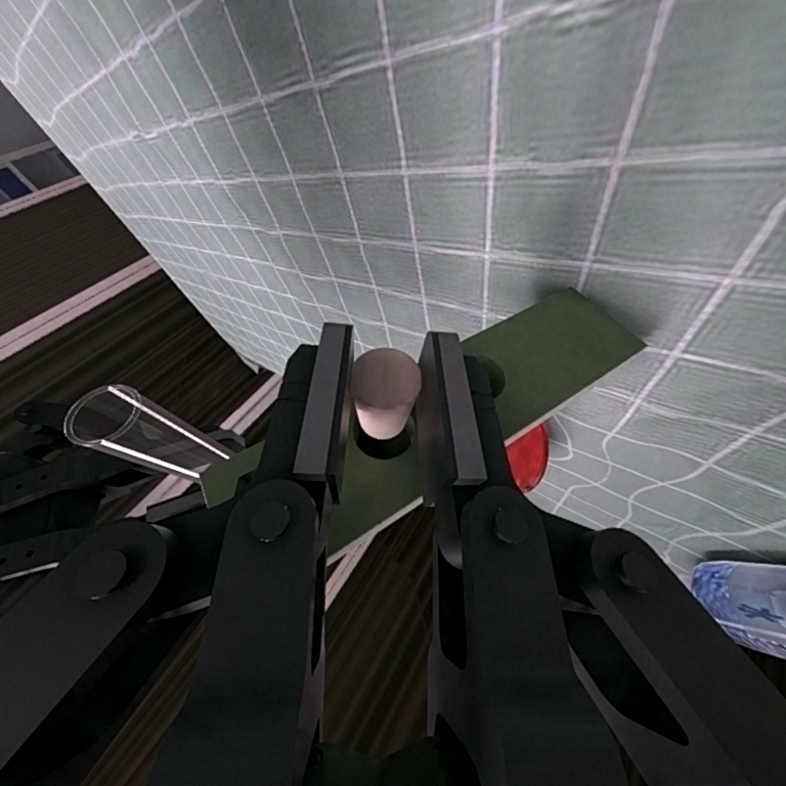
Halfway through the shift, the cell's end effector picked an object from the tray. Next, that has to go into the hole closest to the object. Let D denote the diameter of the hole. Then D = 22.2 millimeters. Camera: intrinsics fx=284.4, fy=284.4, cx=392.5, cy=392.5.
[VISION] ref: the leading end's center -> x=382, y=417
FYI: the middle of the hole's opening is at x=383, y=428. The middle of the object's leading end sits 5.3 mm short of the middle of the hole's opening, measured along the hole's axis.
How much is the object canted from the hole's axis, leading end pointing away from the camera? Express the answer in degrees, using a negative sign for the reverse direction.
0
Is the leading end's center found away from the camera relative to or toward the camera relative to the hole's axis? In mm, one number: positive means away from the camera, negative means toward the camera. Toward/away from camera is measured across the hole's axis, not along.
1.8
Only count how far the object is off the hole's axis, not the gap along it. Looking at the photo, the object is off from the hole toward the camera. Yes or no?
No
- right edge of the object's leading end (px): x=405, y=417
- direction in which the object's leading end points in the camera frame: [-0.06, 0.49, 0.87]
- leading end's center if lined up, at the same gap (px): x=383, y=422
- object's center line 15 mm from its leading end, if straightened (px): x=382, y=397
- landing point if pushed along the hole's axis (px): x=382, y=423
